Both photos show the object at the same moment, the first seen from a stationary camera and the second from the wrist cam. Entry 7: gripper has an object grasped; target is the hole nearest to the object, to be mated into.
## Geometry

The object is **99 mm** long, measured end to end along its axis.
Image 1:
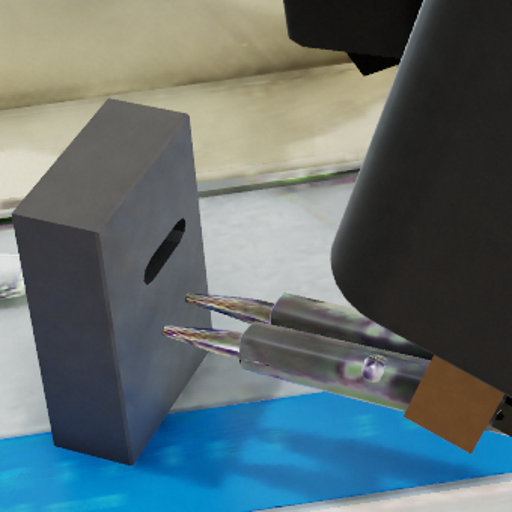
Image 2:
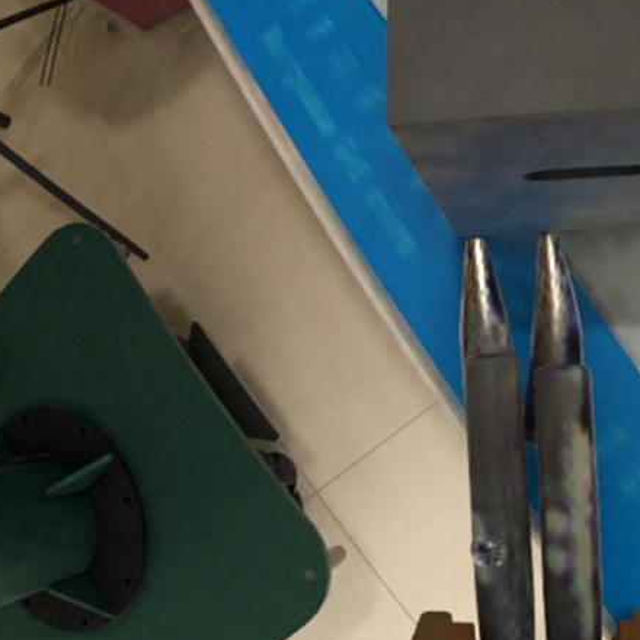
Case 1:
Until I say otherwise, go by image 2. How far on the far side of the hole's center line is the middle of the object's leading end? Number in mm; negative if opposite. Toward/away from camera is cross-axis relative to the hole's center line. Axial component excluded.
4

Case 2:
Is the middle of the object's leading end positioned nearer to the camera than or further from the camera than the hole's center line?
Further

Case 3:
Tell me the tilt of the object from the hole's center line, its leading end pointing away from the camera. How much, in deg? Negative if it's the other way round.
0
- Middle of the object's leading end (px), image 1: [175, 313]
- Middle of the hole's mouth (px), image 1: [165, 251]
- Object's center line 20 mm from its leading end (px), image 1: [274, 336]
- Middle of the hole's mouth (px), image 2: [591, 172]
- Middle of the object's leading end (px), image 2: [512, 235]
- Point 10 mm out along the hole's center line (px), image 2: [597, 246]
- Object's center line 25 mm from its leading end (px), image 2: [522, 420]
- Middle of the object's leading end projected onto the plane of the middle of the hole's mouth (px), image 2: [509, 187]
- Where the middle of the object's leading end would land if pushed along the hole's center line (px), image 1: [141, 305]

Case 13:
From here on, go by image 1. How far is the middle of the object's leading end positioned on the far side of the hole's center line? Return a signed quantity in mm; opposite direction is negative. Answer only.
-5

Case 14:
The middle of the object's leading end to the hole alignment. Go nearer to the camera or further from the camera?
Further
